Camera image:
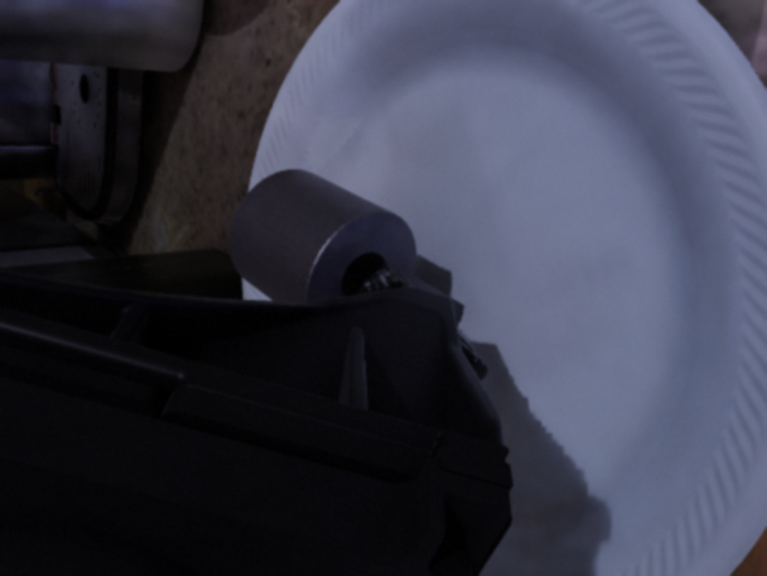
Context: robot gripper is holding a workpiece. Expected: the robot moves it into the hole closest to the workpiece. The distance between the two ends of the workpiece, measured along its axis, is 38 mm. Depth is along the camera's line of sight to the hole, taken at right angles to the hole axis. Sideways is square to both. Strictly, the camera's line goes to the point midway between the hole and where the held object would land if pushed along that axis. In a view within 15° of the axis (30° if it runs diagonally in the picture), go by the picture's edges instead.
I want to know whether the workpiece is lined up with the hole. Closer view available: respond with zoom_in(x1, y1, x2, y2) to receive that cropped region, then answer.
zoom_in(310, 190, 460, 340)
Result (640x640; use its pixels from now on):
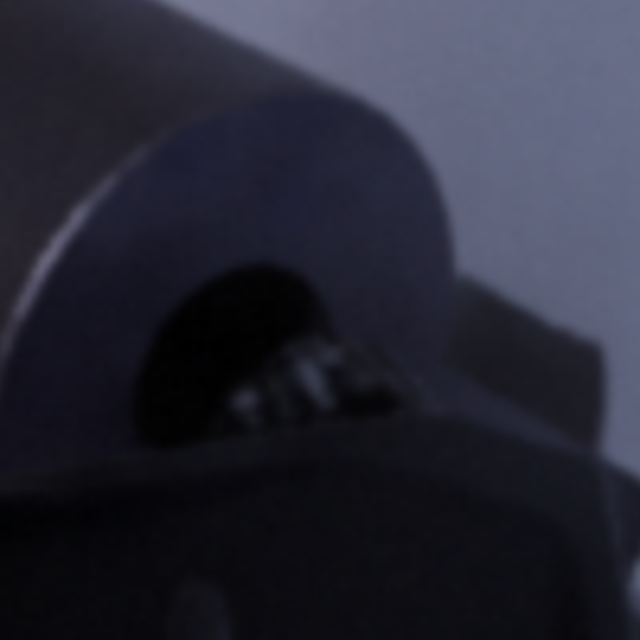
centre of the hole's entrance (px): [235, 380]
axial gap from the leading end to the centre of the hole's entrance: 6 mm
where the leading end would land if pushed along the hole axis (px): [233, 383]
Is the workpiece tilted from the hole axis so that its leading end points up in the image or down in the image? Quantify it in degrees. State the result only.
up, 13.2°
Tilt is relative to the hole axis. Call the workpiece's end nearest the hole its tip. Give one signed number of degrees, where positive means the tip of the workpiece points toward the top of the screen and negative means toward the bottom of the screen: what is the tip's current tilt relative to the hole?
13.2
